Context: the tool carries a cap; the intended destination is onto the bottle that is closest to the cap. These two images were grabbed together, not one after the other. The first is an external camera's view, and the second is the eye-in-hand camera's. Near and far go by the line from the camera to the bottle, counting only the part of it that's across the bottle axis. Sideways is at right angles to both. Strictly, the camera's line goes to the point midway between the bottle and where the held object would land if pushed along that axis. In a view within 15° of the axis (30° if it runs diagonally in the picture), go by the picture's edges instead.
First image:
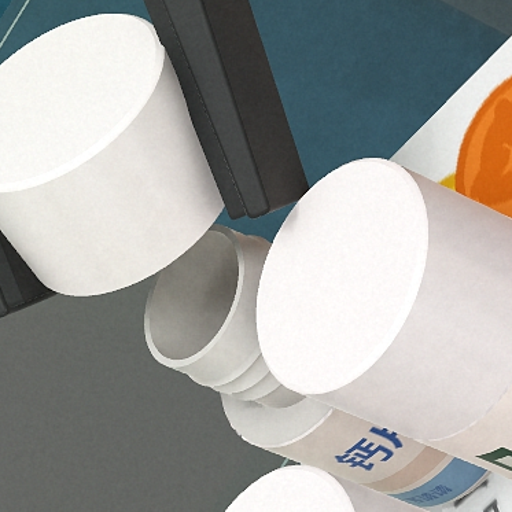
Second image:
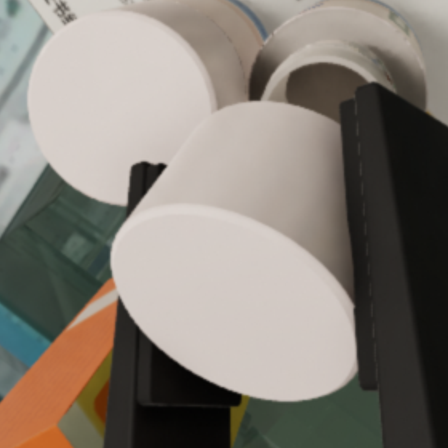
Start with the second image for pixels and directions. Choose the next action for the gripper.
Swing the cap's tail end 2 degrees right and 25 degrees closer to the camera, pivoting on its leading end. Move the cap 9.8 mm closer to the camera. Then slide it straight on.
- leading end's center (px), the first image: (135, 206)
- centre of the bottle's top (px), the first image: (193, 294)
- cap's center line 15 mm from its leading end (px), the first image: (89, 145)
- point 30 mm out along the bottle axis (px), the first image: (56, 237)
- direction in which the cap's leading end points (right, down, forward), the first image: [0.47, 0.67, 0.58]
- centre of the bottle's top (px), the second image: (324, 122)
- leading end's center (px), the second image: (289, 197)
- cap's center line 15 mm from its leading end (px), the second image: (257, 258)
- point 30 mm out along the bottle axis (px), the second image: (302, 168)
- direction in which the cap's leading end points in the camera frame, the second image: [0.37, -0.55, 0.75]
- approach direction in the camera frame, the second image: [0.20, -0.22, 0.95]
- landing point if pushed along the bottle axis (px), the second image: (303, 166)
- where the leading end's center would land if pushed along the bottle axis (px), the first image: (217, 242)
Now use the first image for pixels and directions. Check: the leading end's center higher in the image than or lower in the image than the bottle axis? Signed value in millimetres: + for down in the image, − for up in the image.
-9.8
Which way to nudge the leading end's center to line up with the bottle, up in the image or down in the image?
down
